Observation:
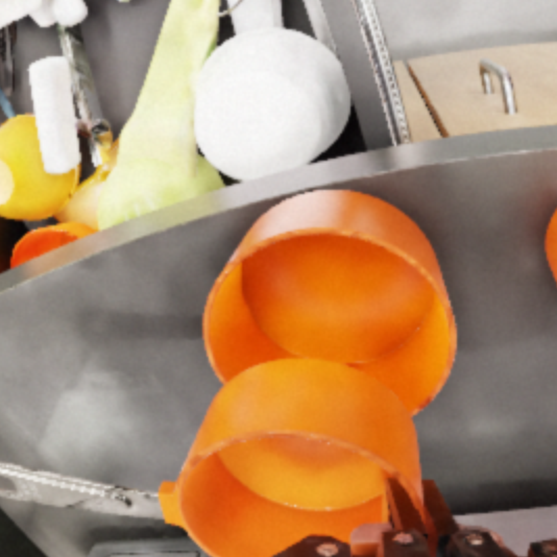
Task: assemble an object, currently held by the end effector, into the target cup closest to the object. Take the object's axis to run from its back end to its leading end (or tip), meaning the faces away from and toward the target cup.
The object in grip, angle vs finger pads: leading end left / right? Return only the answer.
right
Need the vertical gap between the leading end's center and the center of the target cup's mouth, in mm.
28
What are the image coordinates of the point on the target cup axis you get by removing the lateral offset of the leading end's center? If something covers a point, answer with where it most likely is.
[319, 398]
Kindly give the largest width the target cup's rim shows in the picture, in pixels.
240
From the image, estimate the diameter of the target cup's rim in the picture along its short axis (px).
196
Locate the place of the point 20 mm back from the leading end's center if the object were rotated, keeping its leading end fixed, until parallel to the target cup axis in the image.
[303, 487]
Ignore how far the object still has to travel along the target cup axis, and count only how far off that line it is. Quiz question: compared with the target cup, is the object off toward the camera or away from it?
Away from it
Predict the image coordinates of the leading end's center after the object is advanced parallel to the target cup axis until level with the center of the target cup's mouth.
[318, 388]
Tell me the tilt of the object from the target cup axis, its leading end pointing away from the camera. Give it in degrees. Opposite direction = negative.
0
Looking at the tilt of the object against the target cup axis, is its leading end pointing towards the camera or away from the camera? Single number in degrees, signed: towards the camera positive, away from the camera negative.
0
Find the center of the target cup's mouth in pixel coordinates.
[327, 346]
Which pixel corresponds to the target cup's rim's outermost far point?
[314, 433]
